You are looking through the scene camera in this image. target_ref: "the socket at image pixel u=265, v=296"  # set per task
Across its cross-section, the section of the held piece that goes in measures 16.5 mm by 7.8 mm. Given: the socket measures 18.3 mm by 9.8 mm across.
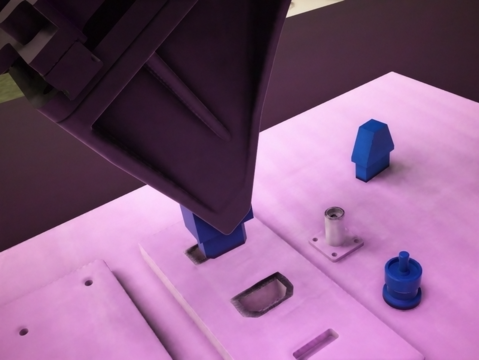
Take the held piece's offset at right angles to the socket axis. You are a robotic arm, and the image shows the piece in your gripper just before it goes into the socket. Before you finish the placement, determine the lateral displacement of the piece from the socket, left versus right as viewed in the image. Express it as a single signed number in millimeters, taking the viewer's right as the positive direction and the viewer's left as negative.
-11 mm
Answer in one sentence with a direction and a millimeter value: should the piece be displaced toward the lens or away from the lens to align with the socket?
It should be displaced 5 mm toward the lens.
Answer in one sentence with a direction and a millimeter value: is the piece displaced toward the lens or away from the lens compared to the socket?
It is displaced 5 mm away from the lens.
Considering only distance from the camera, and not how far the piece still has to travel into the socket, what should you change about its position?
Move it closer to the camera
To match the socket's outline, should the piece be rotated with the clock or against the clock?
against
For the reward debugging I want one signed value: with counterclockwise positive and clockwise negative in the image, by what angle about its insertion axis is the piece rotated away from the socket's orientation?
-4°
